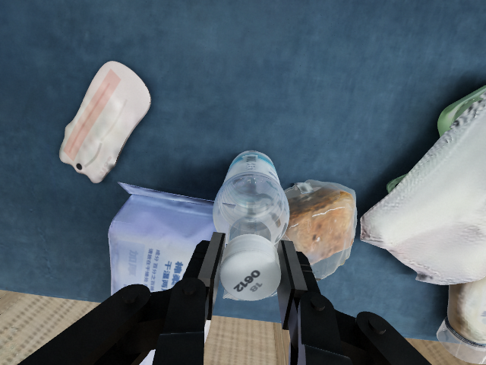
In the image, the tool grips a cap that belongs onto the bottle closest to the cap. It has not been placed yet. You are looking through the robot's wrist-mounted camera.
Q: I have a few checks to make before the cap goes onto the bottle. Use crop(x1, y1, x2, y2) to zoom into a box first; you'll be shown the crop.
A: crop(200, 230, 300, 330)
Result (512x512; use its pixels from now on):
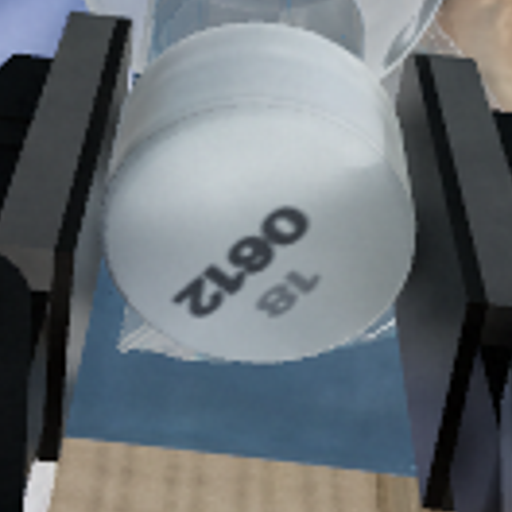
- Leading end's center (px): [257, 139]
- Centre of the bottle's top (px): [255, 105]
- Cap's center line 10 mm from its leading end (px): [256, 203]
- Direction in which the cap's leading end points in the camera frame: [0.04, -0.32, 0.95]
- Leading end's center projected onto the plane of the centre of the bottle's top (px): [258, 123]
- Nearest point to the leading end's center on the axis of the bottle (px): [254, 121]
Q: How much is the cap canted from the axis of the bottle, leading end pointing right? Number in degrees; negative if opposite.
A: 0
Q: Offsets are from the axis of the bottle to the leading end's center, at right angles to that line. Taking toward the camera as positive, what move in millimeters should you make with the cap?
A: 2 mm
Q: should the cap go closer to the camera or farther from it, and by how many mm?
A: closer to the camera, 2 mm
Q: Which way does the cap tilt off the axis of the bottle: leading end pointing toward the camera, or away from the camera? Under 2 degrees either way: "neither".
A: neither
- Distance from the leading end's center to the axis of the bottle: 2 mm
